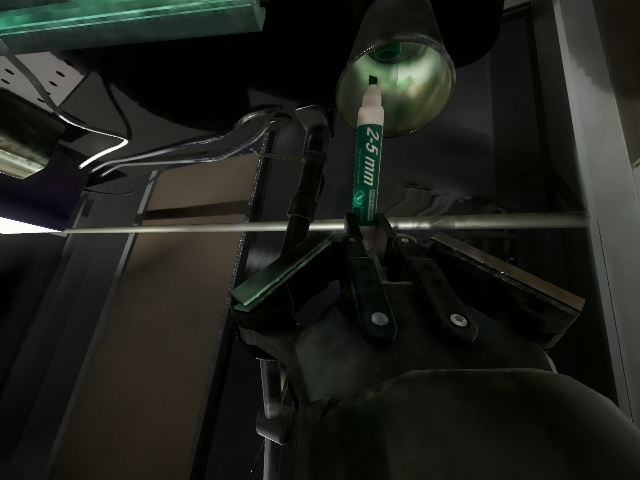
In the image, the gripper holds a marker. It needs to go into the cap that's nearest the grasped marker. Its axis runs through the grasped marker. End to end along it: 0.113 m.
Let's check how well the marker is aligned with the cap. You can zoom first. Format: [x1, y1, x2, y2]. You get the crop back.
[310, 30, 450, 170]
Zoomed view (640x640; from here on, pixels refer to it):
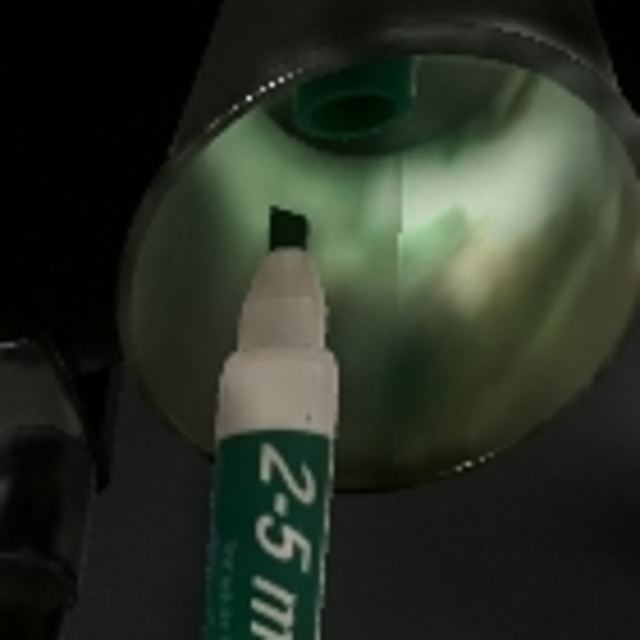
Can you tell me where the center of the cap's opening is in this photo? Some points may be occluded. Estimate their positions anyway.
[352, 114]
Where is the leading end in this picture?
[286, 207]
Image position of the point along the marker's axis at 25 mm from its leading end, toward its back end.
[272, 402]
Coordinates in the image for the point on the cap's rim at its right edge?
[397, 110]
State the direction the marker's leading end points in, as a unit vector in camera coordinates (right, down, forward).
[0.03, -0.98, -0.21]
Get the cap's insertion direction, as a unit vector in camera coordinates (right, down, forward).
[-0.01, -0.95, -0.31]
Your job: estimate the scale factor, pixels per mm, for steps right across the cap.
7.2
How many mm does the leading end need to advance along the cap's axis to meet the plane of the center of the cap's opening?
14.4 mm
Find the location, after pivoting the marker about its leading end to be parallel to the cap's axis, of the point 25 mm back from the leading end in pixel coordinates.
[275, 406]
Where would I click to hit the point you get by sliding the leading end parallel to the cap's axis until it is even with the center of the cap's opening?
[292, 82]
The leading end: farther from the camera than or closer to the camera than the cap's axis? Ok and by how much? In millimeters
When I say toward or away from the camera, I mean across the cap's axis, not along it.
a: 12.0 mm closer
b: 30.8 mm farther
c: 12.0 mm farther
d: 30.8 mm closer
a
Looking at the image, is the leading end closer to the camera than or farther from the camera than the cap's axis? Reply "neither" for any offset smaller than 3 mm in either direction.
closer
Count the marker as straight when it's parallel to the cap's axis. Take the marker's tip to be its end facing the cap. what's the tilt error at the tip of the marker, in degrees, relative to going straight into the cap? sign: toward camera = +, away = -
-6°
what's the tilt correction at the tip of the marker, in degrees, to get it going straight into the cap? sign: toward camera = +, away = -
+6°
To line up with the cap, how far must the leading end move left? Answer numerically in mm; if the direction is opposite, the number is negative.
-8.4
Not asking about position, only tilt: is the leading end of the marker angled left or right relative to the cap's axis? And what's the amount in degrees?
1° right
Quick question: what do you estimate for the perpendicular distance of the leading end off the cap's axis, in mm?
14.7
